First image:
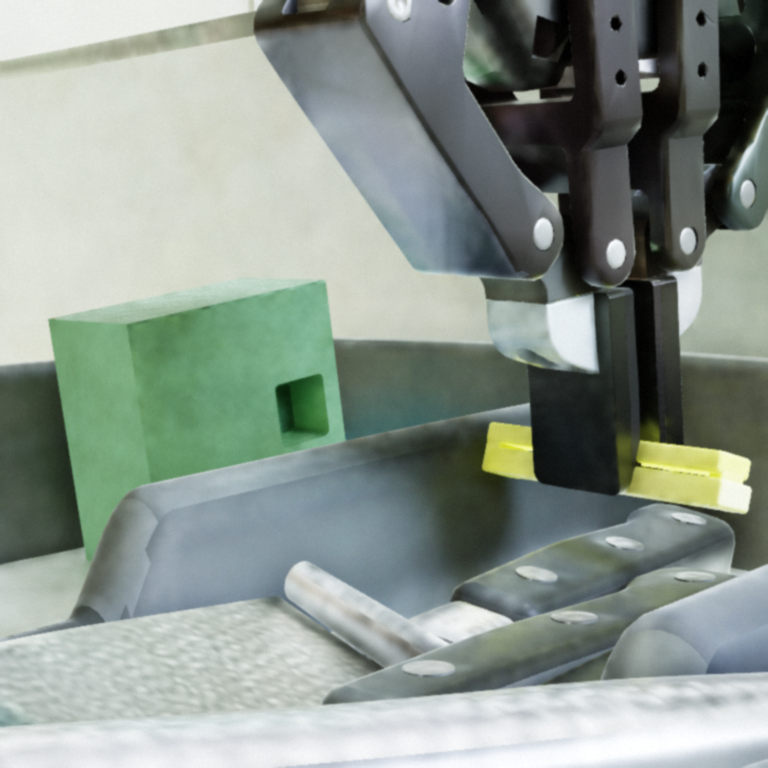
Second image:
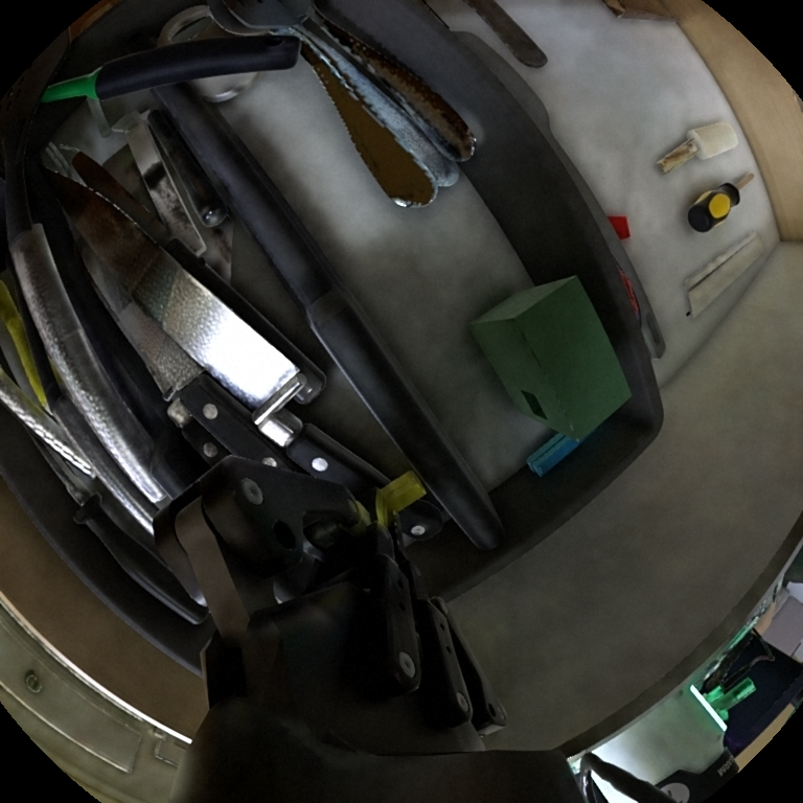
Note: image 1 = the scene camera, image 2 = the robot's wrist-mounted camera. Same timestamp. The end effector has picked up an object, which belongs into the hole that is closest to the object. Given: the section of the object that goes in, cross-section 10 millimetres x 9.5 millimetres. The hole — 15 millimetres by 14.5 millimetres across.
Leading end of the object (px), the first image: (499, 449)
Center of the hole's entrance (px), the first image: (302, 410)
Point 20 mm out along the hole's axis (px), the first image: (359, 417)
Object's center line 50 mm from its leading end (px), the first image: (702, 478)
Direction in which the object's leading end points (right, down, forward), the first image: [-0.67, -0.07, 0.74]
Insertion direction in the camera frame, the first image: [-0.68, -0.06, 0.73]
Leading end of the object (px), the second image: (419, 481)
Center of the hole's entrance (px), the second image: (534, 404)
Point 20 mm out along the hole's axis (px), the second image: (499, 430)
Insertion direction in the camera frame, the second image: [0.82, -0.57, -0.02]
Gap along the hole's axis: 62.9 mm
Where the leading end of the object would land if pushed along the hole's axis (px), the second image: (530, 402)
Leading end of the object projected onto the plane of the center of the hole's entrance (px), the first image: (302, 424)
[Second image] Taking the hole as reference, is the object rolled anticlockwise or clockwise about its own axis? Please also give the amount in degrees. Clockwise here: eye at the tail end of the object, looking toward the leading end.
Clockwise, 24°
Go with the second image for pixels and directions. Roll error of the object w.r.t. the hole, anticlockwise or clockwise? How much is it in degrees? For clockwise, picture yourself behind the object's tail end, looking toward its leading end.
Clockwise, 24°
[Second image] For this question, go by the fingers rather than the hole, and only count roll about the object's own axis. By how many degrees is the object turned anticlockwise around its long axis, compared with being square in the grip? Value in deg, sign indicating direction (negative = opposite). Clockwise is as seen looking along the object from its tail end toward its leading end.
-23
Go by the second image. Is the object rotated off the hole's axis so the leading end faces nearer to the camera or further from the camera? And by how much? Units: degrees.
0°
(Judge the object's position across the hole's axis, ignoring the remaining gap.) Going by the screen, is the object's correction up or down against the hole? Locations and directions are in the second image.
The correction is down on the screen.
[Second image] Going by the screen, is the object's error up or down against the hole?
The error is up on the screen.
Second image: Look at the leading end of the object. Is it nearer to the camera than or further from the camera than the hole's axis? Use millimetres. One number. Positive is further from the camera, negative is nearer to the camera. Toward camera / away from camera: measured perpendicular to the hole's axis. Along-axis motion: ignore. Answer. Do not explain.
+2.6
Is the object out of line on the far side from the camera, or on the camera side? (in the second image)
On the far side from the camera, 2.6 mm.
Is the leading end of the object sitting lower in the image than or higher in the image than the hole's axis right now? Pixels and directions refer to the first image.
Lower
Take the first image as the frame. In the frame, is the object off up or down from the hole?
down
